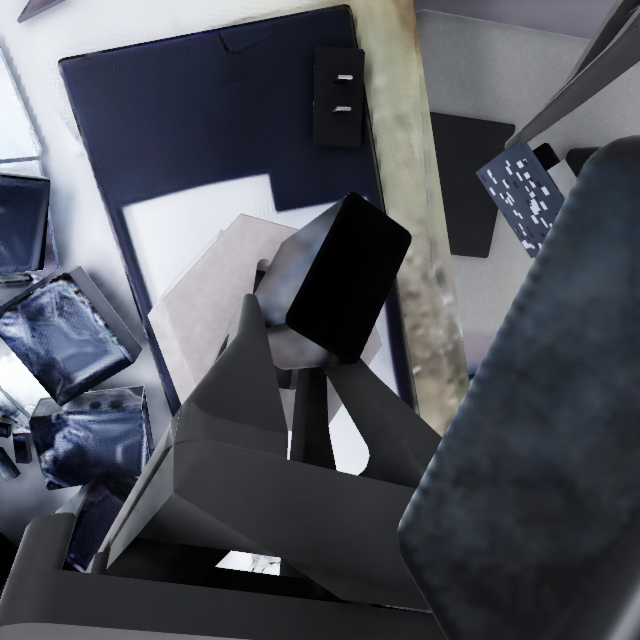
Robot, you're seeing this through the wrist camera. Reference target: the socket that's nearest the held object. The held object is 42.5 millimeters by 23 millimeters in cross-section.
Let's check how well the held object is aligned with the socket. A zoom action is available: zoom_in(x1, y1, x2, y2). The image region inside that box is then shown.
zoom_in(160, 170, 480, 490)
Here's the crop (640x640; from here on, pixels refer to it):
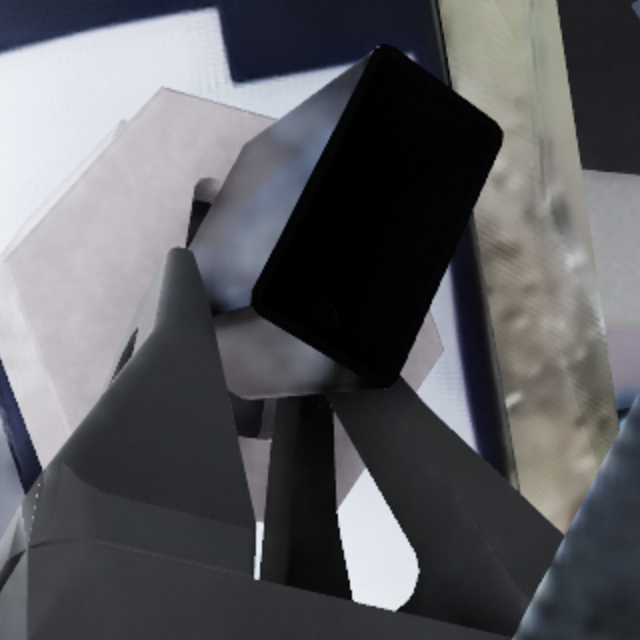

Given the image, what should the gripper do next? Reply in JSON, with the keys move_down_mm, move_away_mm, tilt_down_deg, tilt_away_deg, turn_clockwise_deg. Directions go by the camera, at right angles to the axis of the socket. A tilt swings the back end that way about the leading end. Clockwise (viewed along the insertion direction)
{"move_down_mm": 6.8, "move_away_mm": -2.8, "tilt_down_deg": 0, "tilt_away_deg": 0, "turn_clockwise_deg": -19}

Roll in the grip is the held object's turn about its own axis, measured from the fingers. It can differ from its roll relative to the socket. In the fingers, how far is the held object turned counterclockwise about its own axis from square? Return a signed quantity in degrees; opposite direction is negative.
-12
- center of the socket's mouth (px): [244, 309]
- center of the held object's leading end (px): [249, 267]
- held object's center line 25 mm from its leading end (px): [306, 244]
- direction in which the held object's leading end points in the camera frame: [-0.42, 0.12, 0.90]
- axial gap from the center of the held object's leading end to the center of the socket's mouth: 1.7 mm
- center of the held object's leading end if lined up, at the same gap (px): [248, 308]
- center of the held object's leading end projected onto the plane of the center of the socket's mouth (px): [246, 269]
